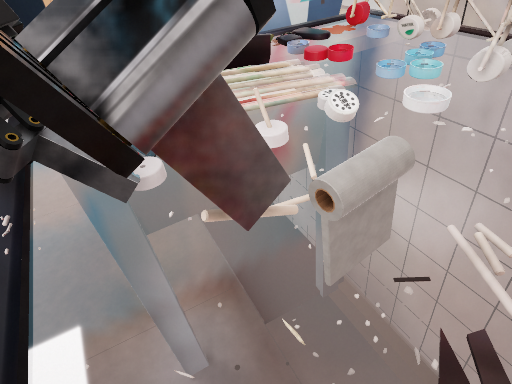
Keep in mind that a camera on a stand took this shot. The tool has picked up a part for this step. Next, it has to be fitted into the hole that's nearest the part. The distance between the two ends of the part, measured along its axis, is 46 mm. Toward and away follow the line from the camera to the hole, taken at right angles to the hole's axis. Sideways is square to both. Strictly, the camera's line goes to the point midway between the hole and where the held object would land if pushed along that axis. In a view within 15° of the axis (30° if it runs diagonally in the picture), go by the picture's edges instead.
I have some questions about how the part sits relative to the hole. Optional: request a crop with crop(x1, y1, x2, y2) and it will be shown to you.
crop(260, 160, 360, 260)
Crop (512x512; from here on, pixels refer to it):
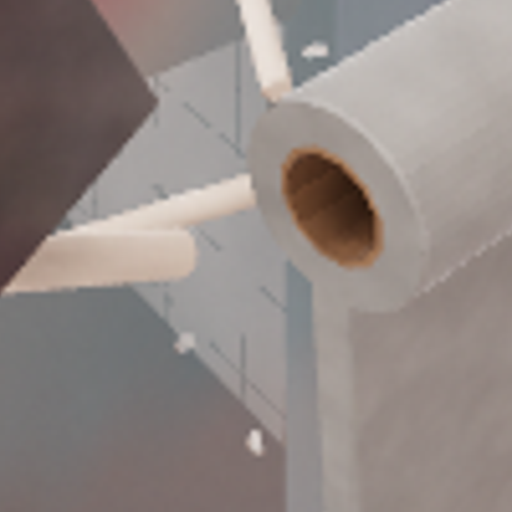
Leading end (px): (182, 253)
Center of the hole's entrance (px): (330, 208)
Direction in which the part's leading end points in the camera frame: [0.74, -0.01, 0.67]
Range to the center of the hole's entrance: 14.7 cm
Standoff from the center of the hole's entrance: 11.1 mm
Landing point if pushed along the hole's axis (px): (277, 193)
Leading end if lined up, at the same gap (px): (233, 270)
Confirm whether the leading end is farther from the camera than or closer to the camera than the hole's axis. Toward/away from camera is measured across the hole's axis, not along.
Farther
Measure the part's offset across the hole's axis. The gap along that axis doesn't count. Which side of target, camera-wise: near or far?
Far.
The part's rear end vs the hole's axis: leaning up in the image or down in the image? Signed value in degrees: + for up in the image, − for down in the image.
18
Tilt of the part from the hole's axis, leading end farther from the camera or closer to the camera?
Farther
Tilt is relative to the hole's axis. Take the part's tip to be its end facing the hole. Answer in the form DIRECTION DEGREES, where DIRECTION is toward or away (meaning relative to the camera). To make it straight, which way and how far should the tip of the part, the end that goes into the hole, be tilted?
toward 22
